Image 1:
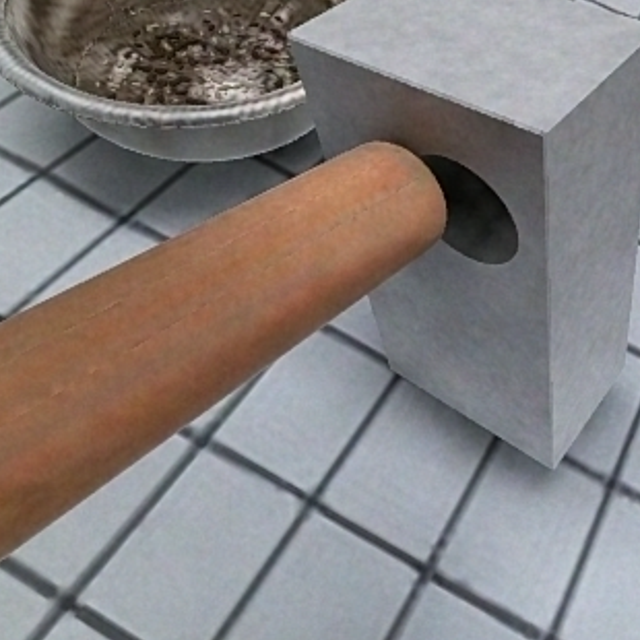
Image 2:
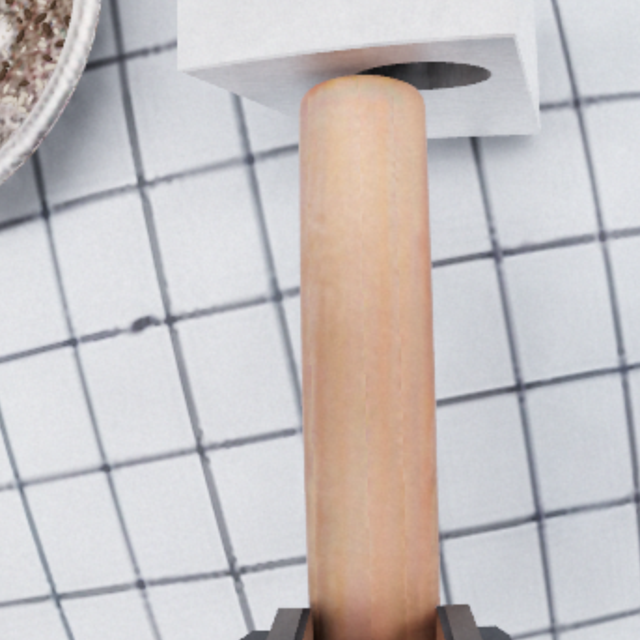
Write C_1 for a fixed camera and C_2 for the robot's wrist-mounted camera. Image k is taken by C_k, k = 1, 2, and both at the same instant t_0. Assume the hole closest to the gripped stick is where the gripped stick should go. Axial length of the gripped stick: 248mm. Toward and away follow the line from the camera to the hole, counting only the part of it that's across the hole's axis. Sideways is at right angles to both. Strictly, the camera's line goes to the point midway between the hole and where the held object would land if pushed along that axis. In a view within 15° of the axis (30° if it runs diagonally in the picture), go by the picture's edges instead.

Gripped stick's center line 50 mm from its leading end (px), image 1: (200, 314)
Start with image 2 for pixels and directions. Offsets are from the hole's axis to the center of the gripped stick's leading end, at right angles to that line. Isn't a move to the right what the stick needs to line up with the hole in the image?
Yes
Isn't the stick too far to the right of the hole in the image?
No
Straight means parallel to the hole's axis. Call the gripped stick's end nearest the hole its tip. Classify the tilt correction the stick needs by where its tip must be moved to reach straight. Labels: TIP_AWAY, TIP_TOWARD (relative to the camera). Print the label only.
TIP_TOWARD
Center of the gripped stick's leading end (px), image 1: (403, 192)
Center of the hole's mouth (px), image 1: (460, 211)
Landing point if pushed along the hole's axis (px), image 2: (360, 80)
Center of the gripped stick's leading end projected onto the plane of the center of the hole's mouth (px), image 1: (412, 184)
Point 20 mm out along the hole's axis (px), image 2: (424, 166)
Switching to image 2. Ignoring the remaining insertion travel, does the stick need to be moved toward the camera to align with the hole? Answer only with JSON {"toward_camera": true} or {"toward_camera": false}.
{"toward_camera": true}
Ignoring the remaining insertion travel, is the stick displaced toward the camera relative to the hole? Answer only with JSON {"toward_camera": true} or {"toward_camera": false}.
{"toward_camera": false}
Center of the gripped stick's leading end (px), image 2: (361, 93)
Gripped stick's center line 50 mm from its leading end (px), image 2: (366, 318)
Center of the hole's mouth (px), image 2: (421, 77)
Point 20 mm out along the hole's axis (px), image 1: (396, 270)
